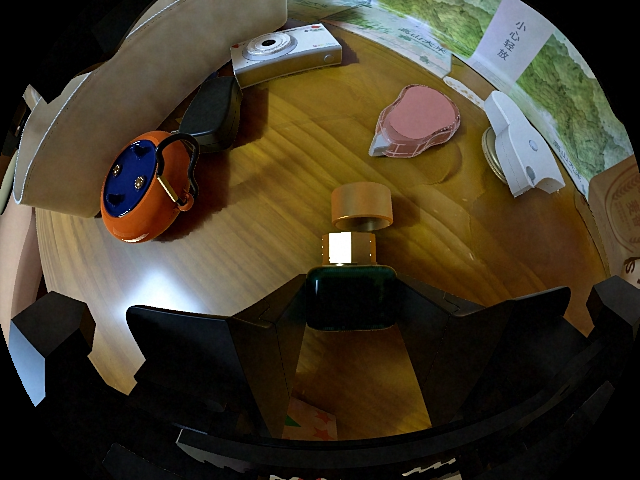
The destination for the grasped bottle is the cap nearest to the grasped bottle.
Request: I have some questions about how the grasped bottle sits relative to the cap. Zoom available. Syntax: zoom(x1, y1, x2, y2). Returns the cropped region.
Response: zoom(220, 180, 400, 360)
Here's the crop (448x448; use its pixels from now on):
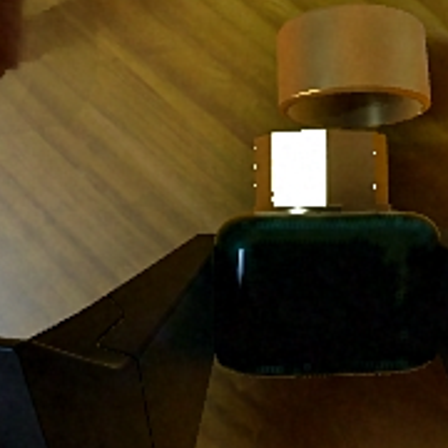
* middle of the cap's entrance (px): (354, 111)
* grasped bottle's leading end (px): (320, 135)
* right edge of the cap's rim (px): (422, 109)
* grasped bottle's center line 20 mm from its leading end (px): (322, 239)
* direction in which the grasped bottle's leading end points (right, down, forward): [0.00, -0.99, 0.10]
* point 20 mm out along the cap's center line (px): (357, 212)
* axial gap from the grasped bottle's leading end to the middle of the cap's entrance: 5.2 mm
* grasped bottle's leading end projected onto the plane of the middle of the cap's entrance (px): (320, 109)
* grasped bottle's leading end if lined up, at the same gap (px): (355, 136)
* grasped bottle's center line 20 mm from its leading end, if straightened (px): (322, 239)

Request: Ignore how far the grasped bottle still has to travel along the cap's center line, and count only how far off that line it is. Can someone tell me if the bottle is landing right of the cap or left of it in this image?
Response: It's landing left of it.

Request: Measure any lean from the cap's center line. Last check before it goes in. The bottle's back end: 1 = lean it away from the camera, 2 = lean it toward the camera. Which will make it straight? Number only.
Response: 2

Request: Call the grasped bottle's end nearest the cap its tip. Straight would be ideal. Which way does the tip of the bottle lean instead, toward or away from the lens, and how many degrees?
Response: Toward the lens, 5°

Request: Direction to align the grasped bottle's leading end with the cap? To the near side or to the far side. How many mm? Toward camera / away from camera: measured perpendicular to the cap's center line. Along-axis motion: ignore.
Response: 2.4 mm to the far side
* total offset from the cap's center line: 7.2 mm
